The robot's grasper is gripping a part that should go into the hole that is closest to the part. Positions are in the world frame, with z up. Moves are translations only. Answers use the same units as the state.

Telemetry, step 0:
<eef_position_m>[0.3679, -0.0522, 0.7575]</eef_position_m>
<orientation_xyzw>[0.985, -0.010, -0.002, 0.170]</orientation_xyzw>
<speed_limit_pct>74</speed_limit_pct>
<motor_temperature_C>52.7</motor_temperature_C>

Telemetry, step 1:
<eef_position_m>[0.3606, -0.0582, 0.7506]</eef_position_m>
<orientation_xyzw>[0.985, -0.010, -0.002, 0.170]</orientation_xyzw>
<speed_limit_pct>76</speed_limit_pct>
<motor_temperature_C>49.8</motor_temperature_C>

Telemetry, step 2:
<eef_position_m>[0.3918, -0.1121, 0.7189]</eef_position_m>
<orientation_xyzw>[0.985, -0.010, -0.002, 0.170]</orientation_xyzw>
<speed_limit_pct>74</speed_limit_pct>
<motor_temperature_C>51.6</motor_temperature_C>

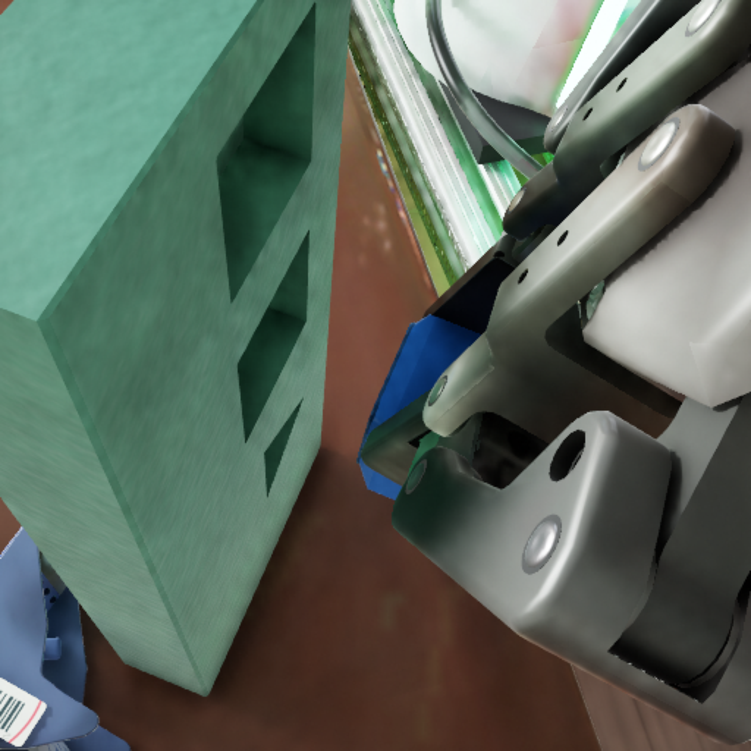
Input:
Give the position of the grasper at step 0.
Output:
[0.3679, -0.0522, 0.7575]
